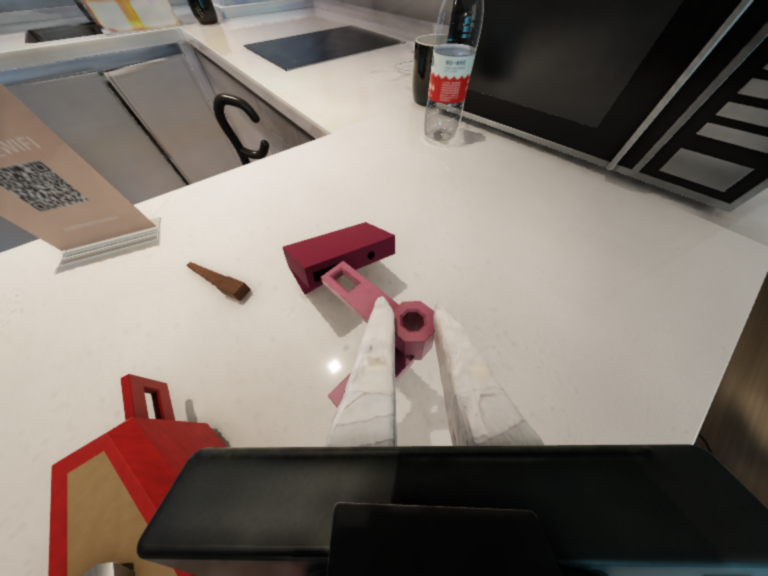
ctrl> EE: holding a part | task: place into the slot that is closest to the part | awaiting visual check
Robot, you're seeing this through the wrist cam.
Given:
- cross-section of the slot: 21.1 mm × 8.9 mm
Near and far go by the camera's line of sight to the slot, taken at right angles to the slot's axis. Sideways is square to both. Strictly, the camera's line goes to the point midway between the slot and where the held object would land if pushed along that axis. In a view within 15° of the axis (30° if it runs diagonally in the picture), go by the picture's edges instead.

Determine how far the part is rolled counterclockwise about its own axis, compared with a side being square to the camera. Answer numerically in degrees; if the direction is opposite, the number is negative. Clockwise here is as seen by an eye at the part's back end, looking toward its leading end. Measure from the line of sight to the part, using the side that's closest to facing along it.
-19
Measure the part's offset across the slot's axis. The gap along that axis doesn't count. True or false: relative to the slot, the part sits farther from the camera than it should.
False
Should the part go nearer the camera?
No
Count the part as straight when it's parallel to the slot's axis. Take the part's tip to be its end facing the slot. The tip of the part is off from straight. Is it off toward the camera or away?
toward
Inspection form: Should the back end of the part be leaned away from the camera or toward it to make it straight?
The back end should be leaned 14° toward the camera.
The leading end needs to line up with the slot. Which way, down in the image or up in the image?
down
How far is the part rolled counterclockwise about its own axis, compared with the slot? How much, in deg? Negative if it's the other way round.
14
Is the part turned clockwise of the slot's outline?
No.
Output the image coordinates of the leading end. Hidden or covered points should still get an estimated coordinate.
[333, 272]
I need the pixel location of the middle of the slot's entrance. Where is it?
[326, 272]
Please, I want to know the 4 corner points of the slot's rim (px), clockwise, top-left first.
[312, 272], [337, 263], [339, 272], [315, 282]
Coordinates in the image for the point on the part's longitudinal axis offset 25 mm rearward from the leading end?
[356, 291]
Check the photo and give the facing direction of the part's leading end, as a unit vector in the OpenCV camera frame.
[-0.71, -0.55, 0.45]
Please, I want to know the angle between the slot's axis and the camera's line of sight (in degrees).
37
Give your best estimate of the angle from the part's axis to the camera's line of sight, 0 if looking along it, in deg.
51
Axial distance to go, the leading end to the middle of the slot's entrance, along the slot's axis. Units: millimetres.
18 mm
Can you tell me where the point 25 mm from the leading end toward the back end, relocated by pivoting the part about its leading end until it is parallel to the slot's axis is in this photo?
[352, 287]
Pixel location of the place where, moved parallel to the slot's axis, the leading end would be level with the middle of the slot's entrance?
[321, 262]
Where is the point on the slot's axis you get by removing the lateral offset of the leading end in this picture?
[338, 282]
